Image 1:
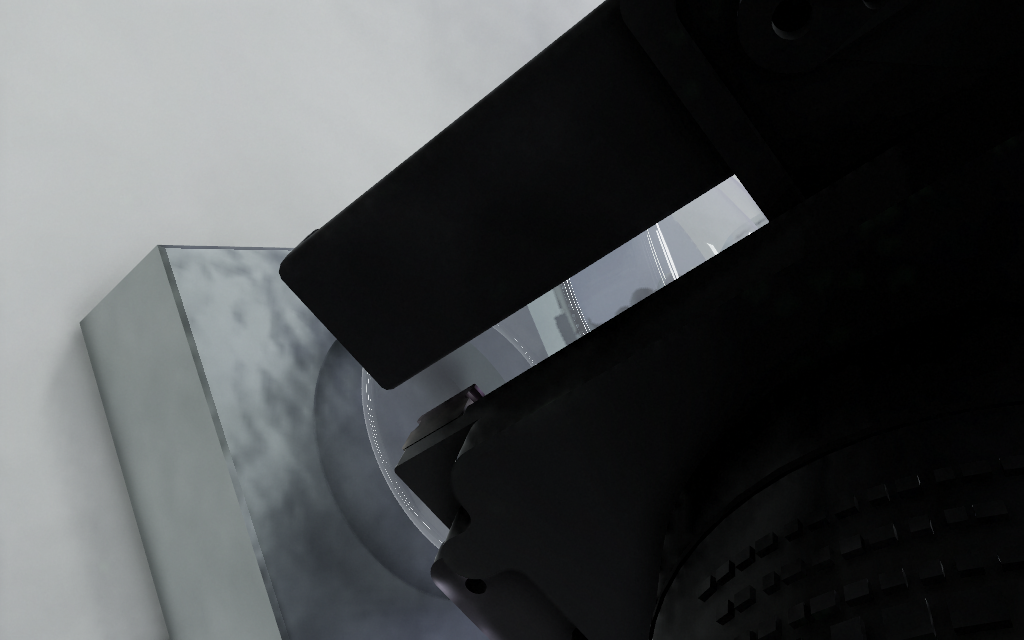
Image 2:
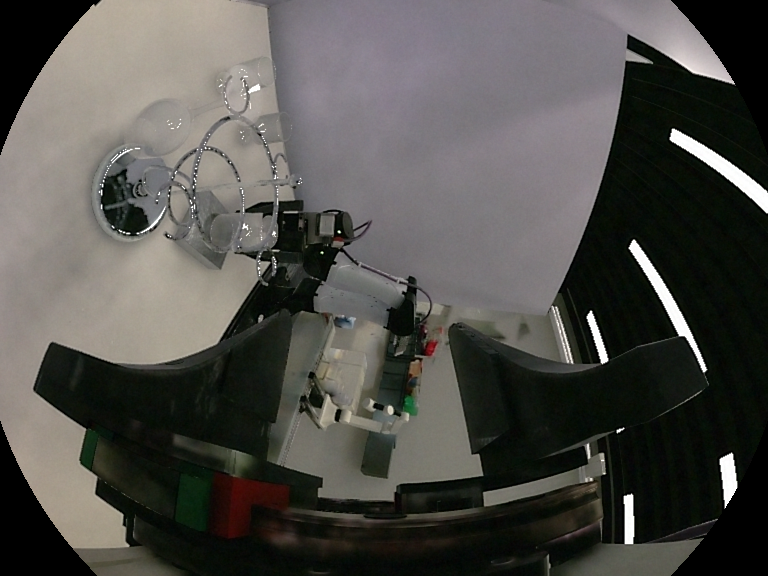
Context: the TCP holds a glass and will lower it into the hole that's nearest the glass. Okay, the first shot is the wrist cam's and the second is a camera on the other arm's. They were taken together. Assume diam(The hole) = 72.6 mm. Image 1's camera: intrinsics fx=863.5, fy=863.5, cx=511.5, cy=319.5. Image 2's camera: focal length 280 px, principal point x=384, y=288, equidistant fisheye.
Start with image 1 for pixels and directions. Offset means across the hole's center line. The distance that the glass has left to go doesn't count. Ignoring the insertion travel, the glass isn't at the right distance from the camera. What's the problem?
It's too close to the camera.

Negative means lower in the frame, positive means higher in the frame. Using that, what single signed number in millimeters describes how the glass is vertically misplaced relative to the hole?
-0.7 mm
